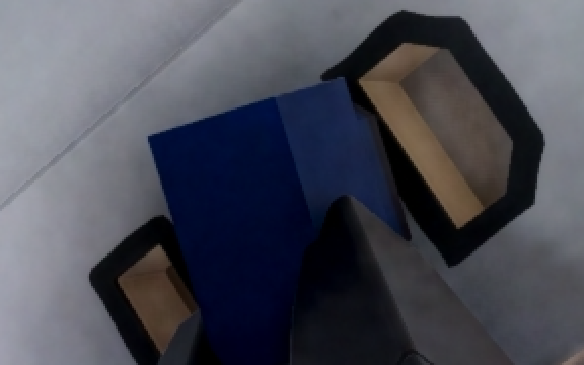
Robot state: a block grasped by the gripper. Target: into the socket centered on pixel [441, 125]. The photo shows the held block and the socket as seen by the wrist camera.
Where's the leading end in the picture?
x=356, y=186

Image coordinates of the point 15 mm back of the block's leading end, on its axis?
x=299, y=214

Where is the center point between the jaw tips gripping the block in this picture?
x=300, y=300

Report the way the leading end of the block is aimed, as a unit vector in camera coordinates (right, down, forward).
[0.32, -0.10, 0.94]

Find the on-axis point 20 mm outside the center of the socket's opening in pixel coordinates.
x=358, y=126

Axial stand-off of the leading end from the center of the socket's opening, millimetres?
3.5 mm

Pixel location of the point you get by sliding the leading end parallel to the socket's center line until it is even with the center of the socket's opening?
x=370, y=185

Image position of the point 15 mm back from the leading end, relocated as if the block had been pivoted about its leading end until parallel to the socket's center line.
x=287, y=194

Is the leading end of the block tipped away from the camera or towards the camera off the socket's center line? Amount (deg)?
Away, 4°

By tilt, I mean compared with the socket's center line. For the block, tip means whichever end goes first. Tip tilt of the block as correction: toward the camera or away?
As correction, the tip should be tilted 4° toward the camera.

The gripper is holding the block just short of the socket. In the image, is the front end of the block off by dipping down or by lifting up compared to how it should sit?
up

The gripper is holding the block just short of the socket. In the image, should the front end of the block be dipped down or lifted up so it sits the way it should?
down

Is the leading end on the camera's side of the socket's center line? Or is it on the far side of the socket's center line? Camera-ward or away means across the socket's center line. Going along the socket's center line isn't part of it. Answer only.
Far side

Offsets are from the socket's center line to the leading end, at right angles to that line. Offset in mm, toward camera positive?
-8.0 mm
